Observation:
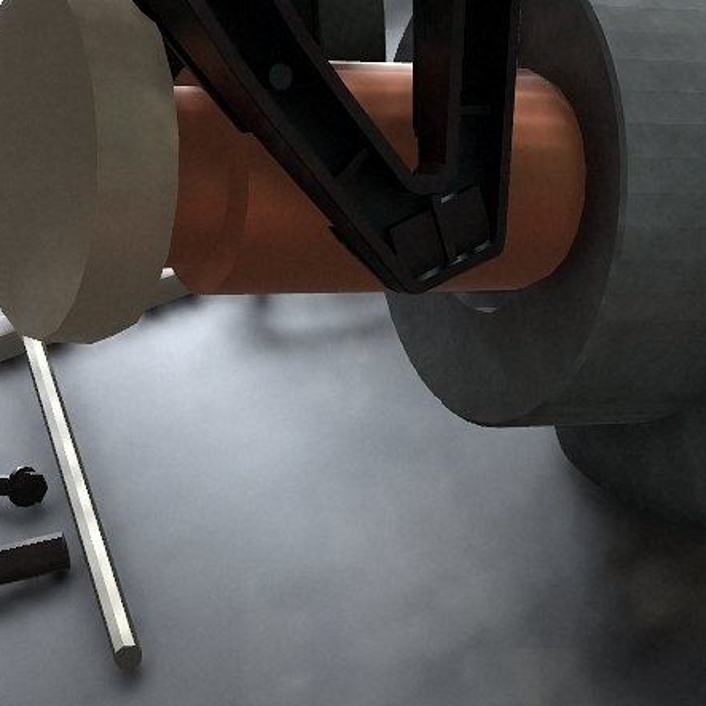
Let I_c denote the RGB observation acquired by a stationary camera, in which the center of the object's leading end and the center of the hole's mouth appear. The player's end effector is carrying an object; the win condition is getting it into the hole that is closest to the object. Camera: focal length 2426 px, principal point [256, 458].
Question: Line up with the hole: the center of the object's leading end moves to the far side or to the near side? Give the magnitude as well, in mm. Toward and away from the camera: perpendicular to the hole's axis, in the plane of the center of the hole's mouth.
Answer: 11.8 mm to the far side
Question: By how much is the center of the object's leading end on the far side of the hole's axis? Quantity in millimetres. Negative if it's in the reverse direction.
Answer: -11.8
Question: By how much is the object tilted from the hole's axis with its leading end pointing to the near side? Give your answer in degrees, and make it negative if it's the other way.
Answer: 0
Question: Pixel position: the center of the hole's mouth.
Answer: [485, 186]
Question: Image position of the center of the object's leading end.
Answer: [530, 179]
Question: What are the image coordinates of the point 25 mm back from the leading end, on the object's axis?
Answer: [341, 178]
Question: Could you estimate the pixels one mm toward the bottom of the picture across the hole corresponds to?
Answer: 8.2
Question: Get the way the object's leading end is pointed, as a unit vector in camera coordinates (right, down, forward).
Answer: [0.91, -0.04, 0.42]
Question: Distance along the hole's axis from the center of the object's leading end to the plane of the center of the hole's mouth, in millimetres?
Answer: 1.1 mm
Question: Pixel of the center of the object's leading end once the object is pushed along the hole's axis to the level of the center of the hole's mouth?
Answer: [537, 179]
